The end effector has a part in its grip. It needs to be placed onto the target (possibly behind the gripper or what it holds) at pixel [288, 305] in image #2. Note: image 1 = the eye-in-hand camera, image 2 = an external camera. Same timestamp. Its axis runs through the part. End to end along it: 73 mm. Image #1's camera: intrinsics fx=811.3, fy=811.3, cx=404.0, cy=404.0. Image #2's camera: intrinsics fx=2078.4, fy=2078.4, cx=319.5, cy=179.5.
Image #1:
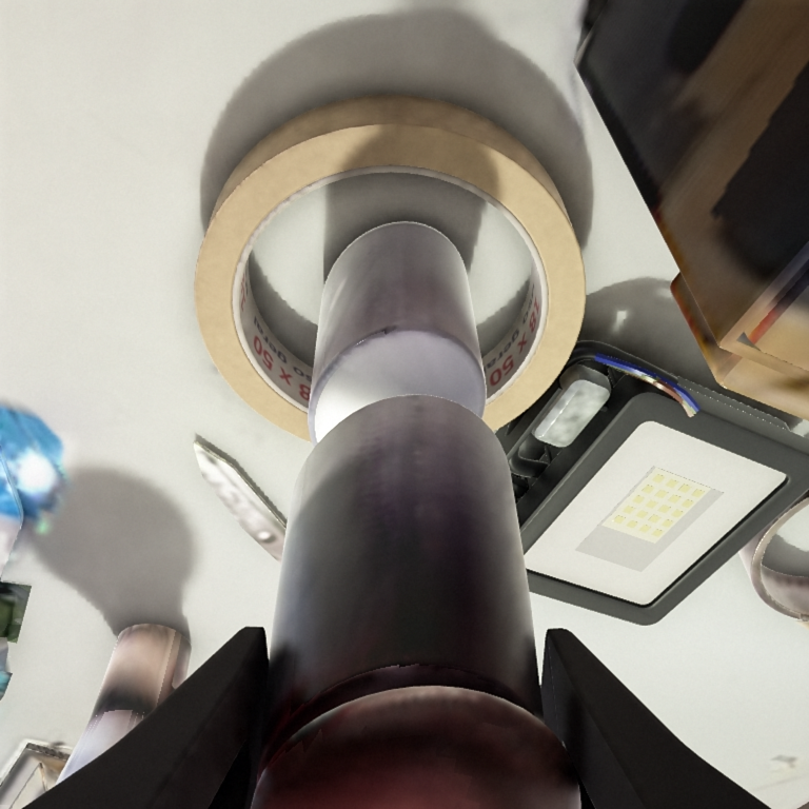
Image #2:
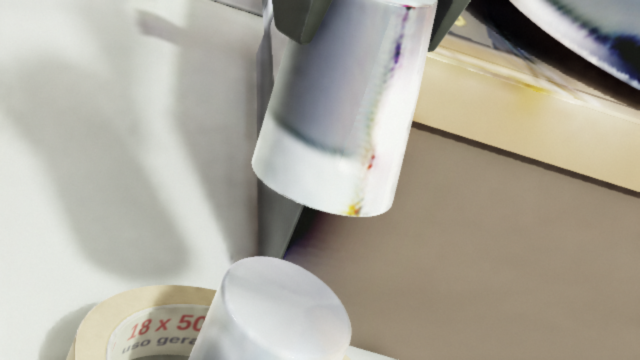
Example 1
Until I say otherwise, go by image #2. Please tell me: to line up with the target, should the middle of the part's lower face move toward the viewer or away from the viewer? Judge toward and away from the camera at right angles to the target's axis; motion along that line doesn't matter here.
Toward

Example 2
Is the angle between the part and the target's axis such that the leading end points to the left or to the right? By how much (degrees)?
Right, 9 degrees

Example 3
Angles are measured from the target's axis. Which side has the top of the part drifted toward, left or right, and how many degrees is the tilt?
Left, 9°

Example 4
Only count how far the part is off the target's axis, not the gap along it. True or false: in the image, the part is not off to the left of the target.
False

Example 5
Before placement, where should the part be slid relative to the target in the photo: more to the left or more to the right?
It should be slid more to the right.

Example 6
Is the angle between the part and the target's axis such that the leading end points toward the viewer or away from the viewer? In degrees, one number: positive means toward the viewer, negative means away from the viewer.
9

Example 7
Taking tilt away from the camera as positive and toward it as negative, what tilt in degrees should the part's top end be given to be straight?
-9°
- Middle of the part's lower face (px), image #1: x=399, y=512
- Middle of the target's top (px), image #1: x=396, y=417
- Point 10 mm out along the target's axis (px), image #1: x=396, y=447
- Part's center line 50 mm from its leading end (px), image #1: x=399, y=734
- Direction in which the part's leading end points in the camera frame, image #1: [-0.01, -0.45, 0.89]
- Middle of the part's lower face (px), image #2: x=321, y=182
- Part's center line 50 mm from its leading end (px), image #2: x=366, y=11
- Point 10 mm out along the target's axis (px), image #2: x=300, y=277
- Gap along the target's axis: 3.67 cm
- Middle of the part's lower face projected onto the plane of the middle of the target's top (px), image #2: x=275, y=286
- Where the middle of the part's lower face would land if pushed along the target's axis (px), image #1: x=396, y=388
